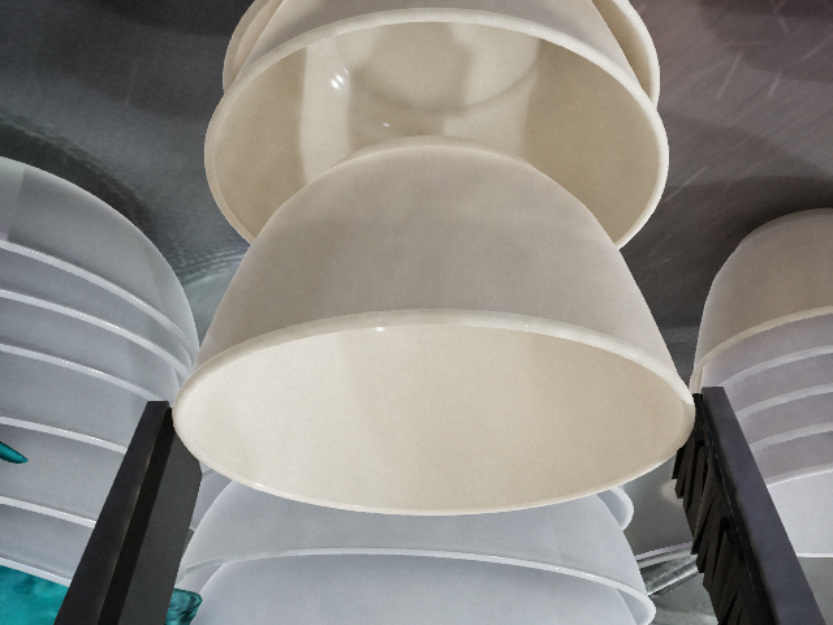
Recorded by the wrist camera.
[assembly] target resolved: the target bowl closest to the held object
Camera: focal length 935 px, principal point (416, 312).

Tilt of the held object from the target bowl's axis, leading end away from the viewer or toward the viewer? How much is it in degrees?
toward, 1°
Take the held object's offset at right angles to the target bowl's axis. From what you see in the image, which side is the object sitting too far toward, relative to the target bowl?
The left
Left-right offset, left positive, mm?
0.6 mm
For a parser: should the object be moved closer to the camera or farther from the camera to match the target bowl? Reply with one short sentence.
It should be moved closer to the camera.
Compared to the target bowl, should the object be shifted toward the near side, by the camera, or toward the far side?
Toward the near side, 5.6 mm.
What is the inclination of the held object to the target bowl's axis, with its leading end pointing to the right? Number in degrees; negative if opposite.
-1
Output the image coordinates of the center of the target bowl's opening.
(435, 189)
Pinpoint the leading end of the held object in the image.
(431, 213)
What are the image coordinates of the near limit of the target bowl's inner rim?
(438, 21)
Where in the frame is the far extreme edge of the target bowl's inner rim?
(432, 300)
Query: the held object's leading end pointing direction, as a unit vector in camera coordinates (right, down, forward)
[0.00, -0.88, 0.48]
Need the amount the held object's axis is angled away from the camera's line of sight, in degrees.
55°
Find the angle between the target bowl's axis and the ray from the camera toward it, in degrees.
53°
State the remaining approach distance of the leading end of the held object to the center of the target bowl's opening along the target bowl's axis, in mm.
1.9 mm
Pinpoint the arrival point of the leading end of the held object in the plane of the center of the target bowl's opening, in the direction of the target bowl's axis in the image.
(431, 206)
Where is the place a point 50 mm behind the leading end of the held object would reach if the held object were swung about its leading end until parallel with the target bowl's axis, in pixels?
(427, 440)
